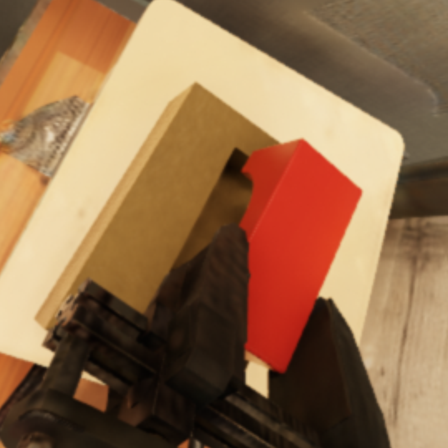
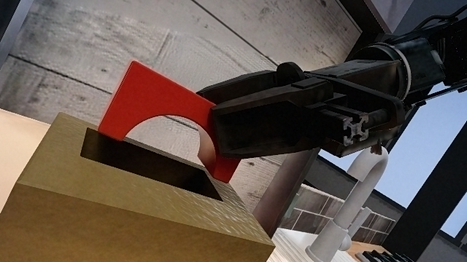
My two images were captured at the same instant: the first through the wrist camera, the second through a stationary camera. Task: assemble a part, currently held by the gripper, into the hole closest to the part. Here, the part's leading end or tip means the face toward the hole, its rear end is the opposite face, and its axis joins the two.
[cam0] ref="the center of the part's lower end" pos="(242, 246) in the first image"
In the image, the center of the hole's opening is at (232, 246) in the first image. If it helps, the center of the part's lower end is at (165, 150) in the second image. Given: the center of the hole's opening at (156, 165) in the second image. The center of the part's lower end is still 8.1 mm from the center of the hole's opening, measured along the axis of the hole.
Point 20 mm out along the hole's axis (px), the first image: (259, 246)
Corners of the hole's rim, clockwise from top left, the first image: (235, 146), (300, 192), (228, 359), (147, 313)
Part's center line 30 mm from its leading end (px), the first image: (294, 249)
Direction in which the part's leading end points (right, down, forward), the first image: [-0.50, 0.20, 0.85]
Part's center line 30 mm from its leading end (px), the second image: (195, 93)
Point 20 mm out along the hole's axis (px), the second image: (176, 128)
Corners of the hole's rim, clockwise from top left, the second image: (87, 127), (204, 170), (223, 202), (79, 156)
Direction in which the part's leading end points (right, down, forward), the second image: [-0.48, 0.87, 0.05]
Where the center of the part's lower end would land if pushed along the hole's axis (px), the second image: (156, 165)
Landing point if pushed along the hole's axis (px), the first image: (231, 246)
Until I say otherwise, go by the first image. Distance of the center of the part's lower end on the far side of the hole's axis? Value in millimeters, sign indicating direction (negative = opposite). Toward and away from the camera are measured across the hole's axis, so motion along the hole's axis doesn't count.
-0.3
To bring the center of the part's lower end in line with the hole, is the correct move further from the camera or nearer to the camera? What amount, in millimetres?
Further, 0.3 mm
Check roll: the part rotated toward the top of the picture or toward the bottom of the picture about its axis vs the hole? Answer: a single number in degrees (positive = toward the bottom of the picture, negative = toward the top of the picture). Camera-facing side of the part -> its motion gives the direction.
-3
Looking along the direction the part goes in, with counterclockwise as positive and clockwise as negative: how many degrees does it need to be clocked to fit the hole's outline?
3°
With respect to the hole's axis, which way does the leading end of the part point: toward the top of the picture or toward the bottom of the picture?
Up
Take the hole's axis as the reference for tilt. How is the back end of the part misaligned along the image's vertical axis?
Tilted down
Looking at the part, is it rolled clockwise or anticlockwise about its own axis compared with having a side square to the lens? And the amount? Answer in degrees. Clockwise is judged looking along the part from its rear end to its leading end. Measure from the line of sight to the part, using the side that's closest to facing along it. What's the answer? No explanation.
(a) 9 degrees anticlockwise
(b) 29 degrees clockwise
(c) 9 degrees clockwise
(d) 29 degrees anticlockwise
b
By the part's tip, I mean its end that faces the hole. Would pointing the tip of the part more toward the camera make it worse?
Yes
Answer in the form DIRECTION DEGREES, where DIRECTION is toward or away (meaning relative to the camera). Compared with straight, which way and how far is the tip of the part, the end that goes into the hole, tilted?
toward 3
